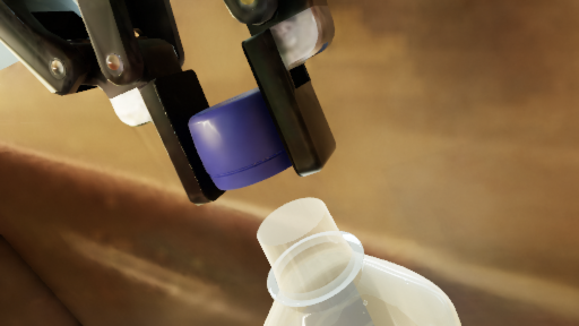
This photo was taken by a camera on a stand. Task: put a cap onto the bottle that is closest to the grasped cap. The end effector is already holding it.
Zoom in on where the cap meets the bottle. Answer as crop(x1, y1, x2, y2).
crop(160, 60, 380, 280)
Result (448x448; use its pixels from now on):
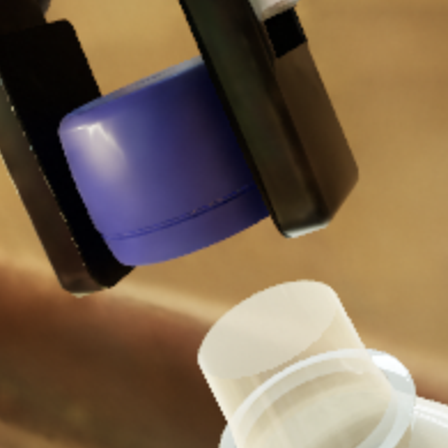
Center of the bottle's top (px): (266, 326)
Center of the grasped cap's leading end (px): (210, 221)
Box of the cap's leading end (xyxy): [118, 178, 304, 268]
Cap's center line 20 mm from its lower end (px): (154, 92)
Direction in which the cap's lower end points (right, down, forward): [0.38, 0.90, 0.22]
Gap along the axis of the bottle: 18.5 mm
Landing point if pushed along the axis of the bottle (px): (263, 322)
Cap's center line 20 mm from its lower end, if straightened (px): (147, 99)
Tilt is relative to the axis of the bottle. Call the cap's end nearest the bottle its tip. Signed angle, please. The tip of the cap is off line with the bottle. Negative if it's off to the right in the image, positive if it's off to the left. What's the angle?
4°
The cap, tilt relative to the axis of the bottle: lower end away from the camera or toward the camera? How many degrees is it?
Toward, 9 degrees
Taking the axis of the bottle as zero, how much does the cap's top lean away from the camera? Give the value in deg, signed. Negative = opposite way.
9
